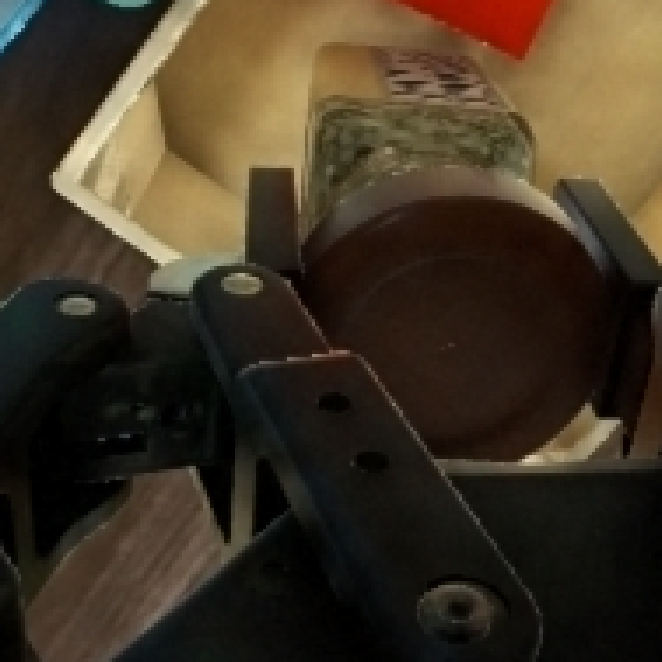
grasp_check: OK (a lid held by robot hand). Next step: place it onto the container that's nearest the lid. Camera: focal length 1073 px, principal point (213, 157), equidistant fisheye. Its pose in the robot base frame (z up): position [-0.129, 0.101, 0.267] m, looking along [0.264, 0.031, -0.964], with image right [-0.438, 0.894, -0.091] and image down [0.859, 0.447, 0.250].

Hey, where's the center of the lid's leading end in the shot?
(440, 312)
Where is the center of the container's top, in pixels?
(425, 271)
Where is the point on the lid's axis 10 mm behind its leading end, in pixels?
(450, 349)
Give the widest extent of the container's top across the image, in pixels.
229
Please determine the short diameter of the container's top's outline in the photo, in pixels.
210
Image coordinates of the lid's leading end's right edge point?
(592, 267)
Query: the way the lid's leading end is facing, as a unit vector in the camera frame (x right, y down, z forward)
[0.06, -0.36, 0.93]
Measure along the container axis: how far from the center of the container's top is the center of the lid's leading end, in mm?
22 mm
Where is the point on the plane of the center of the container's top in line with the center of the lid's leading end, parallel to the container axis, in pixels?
(425, 259)
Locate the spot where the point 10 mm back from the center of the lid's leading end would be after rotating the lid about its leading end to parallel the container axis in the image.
(448, 341)
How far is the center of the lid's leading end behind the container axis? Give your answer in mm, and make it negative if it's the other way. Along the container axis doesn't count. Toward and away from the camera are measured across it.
-2
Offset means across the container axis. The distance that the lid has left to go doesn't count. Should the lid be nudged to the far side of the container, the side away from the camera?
Yes
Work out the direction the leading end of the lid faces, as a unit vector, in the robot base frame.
[-0.09, -0.08, -0.99]
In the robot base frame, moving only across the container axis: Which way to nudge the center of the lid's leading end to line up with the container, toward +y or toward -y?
+y
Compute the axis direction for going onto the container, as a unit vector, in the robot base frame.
[0.00, 0.00, -1.00]
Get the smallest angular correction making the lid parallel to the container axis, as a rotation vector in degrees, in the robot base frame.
[5, -5, 0]
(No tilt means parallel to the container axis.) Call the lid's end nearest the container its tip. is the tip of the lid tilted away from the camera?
no
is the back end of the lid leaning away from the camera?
yes
